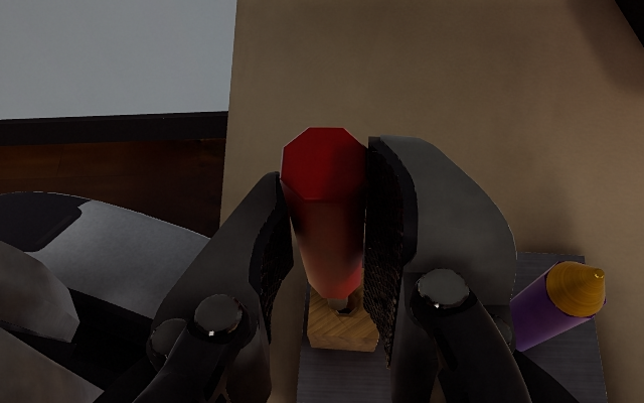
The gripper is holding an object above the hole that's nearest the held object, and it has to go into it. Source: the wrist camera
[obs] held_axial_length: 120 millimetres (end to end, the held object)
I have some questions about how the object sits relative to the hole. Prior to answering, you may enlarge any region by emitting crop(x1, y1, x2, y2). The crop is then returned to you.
crop(270, 260, 380, 370)
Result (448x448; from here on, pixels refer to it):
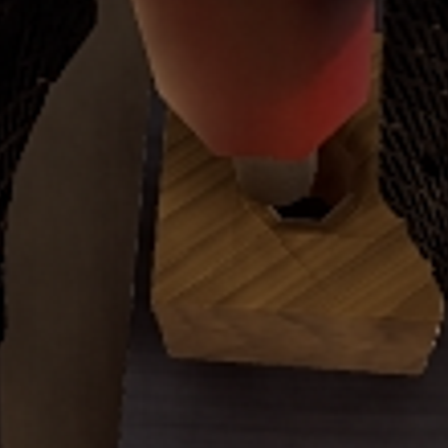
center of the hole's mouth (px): (303, 167)
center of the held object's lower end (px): (275, 167)
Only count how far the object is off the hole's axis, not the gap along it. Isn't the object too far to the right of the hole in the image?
No
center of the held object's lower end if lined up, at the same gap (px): (303, 163)
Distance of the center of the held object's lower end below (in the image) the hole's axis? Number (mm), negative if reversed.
0.4
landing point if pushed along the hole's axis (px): (275, 171)
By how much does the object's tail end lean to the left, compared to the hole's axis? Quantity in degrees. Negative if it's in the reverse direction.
1
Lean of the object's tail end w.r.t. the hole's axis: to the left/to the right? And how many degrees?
left, 1°
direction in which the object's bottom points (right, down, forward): [0.05, 0.42, 0.91]
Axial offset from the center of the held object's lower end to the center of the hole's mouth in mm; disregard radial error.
Hard to tell from nearly end-on: roughly 0 to 19 mm. A look from the side would settle it.
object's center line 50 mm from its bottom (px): (261, 21)
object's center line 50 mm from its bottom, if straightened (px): (271, 14)
